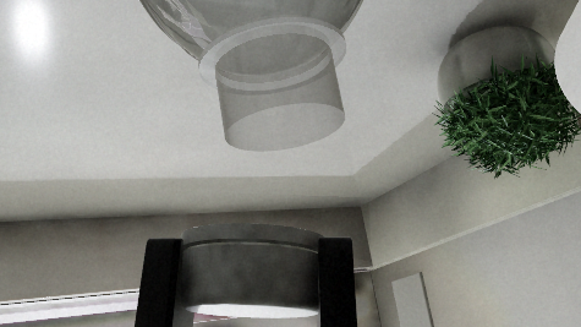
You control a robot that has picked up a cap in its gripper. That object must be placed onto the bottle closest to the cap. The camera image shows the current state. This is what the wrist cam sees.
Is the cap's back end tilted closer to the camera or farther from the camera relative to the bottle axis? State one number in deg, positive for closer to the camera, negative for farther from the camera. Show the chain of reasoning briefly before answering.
Leading end at (254, 239)
10 mm back along its center line: (252, 287)
If it were straight, that would be at (262, 286)
The difference has a component of 0.0 px closer to the camera
At about 0.67 px/mm, that's 0.0 / 0.67 = 0.0 mm
Its back end leans asin(0.0 / 10) = 0° that way
Answer: 0
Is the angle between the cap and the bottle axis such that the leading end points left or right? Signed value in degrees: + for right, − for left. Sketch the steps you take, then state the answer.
Leading end at (254, 239)
10 mm back along its center line: (252, 287)
If it were straight, that would be at (262, 286)
The difference has a component of 9.5 px left
At about 4.91 px/mm, that's 9.5 / 4.91 = 1.9 mm
Its back end leans asin(1.9 / 10) = 11° that way, so its leading end points right
Answer: 11
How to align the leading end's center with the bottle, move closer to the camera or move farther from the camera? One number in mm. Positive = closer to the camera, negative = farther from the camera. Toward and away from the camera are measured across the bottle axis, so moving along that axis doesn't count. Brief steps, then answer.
Leading end at (254, 239), bottle at (273, 64)
Gap along the axis ≈ 35.8 mm
Pushed straight on, it lands at (230, 82)
Its miss has a component of 11.1 px farther from the camera
Scale that way ≈ 2.03 px/mm
Offset = 11.1 / 2.03 = 5.5 mm
Answer: 5.5
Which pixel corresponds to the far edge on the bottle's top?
(276, 95)
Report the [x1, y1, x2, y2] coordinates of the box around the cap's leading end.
[181, 222, 327, 252]
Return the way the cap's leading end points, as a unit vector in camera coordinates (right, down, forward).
[0.03, -0.96, 0.27]
